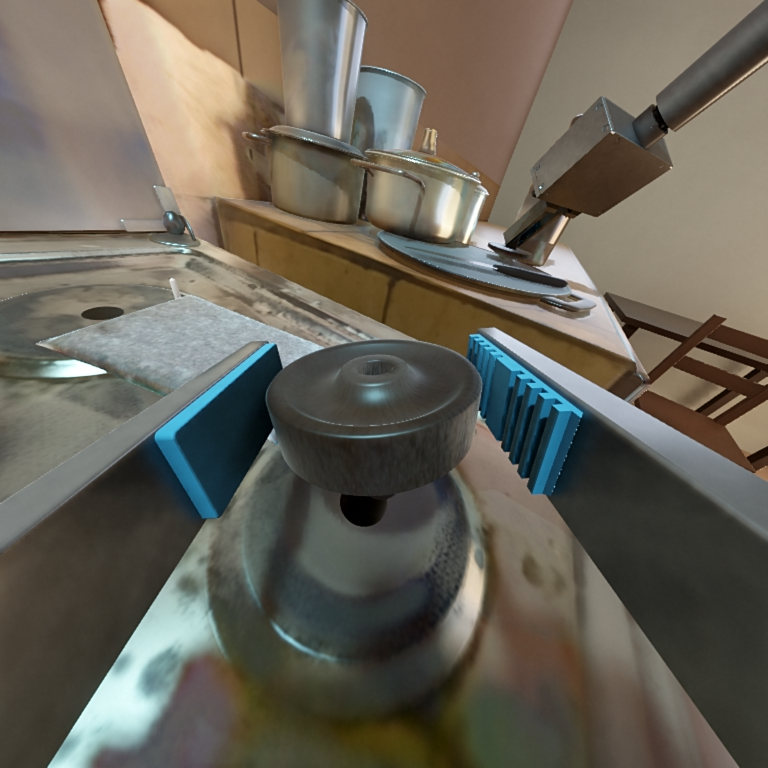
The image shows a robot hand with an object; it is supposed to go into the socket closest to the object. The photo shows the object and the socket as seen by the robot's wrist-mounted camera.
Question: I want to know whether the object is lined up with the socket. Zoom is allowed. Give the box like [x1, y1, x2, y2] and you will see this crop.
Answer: [320, 370, 520, 570]
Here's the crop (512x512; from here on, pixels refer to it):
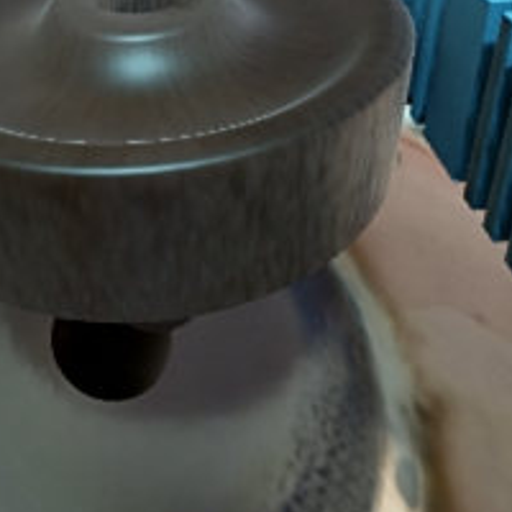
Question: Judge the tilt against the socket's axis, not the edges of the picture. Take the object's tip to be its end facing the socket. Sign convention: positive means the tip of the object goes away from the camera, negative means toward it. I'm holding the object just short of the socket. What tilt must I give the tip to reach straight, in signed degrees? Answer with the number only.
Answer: 6
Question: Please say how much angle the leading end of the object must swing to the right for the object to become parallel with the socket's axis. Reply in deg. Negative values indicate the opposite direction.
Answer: -17
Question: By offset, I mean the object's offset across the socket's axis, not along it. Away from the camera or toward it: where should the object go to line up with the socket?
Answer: Toward it
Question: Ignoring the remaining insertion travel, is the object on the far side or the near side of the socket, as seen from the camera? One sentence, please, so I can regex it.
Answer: It is on the far side.
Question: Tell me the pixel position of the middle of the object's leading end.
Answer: (159, 295)
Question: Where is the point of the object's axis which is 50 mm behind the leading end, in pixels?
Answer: (139, 19)
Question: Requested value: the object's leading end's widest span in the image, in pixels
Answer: 92 px
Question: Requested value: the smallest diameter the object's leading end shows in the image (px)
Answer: 76 px
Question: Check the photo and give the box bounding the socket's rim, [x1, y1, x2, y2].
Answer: [50, 277, 171, 400]
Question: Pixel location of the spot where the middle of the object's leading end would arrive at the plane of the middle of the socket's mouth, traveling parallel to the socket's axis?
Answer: (143, 336)
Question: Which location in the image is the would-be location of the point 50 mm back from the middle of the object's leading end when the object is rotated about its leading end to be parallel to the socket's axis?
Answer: (249, 71)
